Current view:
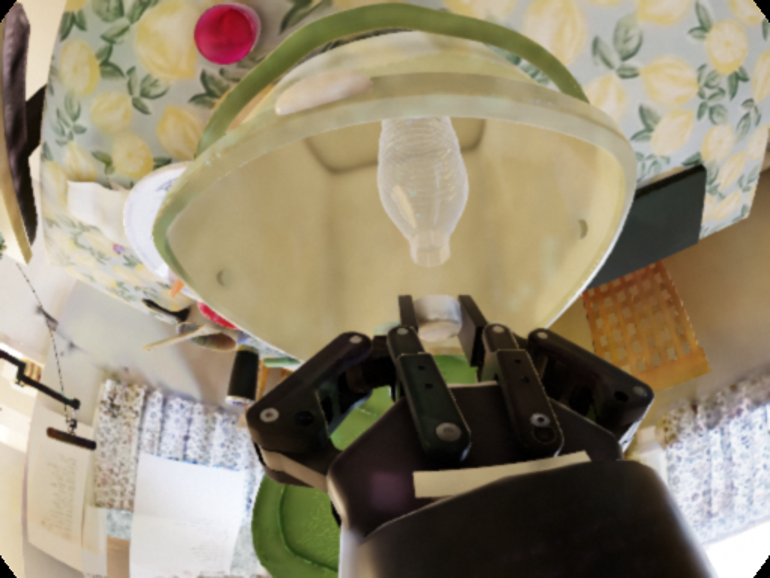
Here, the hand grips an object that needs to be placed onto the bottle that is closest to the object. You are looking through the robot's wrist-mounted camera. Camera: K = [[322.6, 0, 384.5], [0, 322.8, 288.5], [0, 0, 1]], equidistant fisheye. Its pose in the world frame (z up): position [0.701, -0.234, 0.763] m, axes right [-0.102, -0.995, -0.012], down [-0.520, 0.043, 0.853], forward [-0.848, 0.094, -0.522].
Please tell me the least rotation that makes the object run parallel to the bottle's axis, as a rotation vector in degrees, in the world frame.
[-1, -1, 0]

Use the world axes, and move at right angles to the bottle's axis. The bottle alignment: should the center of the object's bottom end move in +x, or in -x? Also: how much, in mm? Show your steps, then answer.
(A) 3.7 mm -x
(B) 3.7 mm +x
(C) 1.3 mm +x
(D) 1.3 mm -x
Move right ≈ 0.3 mm, along [0.06, -1.00, 0.00]
Move away from the camera ≈ -3.7 mm, along [-1.00, -0.06, 0.00]
x: 0.3 × 0.06 + -3.7 × -1.0 = 3.7 mm
=> B

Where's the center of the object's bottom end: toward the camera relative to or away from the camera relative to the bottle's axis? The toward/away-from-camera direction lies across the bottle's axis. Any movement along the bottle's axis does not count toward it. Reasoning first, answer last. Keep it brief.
Leading end at [434, 307], bottle at [430, 255]
Gap along the axis ≈ 31.5 mm
Pushed straight on, it lands at [430, 259]
Its miss has a component of 3.8 px away from the camera
Scale that way ≈ 1.03 px/mm
Offset = 3.8 / 1.03 = 3.7 mm
=> away

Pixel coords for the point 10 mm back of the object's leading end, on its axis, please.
[435, 324]

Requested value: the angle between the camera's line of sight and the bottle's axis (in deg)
53°

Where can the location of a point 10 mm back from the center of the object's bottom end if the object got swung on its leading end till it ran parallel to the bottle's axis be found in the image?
[435, 324]
